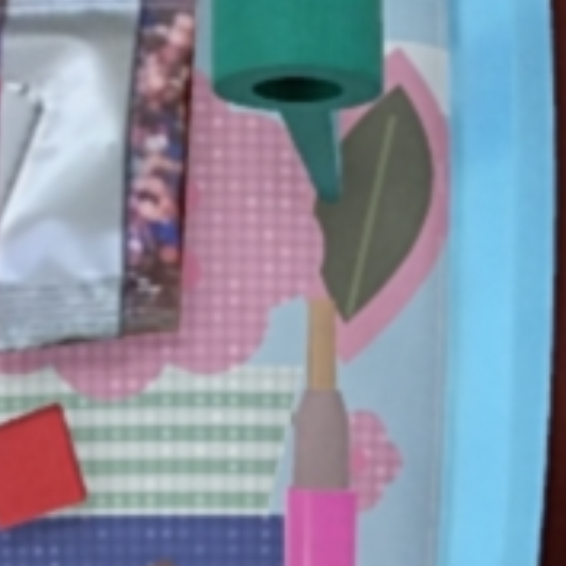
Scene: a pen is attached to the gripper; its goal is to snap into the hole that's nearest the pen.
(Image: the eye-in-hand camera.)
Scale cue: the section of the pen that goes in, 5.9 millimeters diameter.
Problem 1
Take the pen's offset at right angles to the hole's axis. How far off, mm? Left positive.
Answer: -2 mm
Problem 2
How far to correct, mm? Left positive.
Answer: 2 mm
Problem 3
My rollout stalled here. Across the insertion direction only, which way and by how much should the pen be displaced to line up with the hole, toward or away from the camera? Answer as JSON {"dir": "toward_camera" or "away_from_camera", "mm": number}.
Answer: {"dir": "away_from_camera", "mm": 3}
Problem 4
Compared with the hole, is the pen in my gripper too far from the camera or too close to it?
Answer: It's too close to the camera.
